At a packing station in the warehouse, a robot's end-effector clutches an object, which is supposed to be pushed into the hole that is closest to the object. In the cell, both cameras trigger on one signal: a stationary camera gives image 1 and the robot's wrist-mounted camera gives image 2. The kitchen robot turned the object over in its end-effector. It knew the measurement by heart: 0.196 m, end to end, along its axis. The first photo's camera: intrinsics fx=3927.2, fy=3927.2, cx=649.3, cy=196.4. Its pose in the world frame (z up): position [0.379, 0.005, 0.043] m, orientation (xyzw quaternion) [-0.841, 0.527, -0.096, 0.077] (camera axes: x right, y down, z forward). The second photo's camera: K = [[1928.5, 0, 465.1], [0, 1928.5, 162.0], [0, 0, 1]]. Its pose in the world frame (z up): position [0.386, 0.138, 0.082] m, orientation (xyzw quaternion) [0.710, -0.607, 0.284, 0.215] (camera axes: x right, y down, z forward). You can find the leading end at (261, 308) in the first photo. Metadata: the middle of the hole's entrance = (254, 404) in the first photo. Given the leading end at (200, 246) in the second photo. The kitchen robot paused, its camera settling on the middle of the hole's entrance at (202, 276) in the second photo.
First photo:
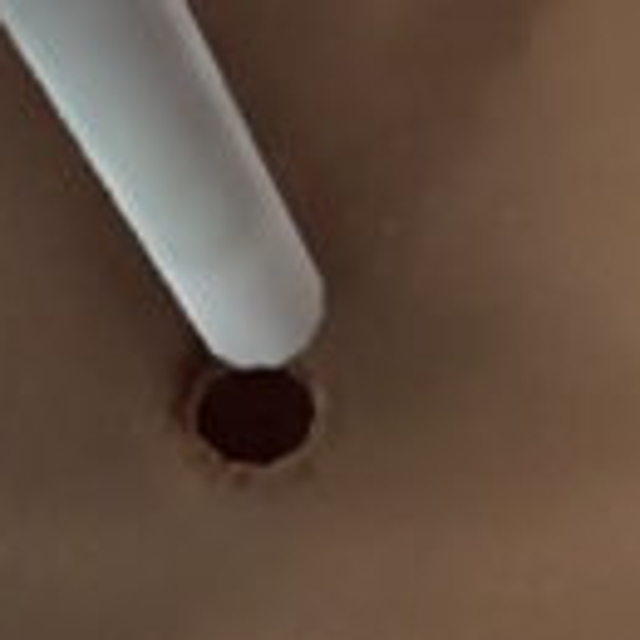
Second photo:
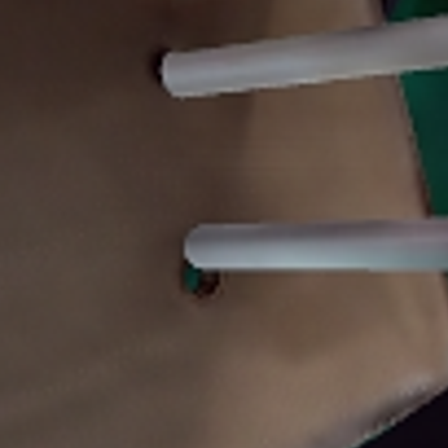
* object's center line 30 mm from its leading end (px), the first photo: (122, 59)
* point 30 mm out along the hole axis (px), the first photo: (237, 216)
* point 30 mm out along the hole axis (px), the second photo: (372, 277)
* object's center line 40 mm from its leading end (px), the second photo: (395, 244)
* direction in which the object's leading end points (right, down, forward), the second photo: [-0.57, 0.04, 0.82]
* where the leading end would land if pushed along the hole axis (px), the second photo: (196, 247)
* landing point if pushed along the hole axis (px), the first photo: (261, 312)
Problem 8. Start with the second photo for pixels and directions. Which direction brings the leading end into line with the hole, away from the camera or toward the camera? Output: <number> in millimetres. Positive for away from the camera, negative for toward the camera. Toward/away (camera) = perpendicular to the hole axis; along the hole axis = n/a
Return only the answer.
1
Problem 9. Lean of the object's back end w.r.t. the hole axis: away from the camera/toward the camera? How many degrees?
toward, 7 degrees
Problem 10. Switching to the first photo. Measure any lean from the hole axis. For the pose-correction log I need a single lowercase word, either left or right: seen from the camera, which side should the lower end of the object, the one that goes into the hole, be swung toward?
left
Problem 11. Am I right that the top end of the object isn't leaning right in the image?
Yes
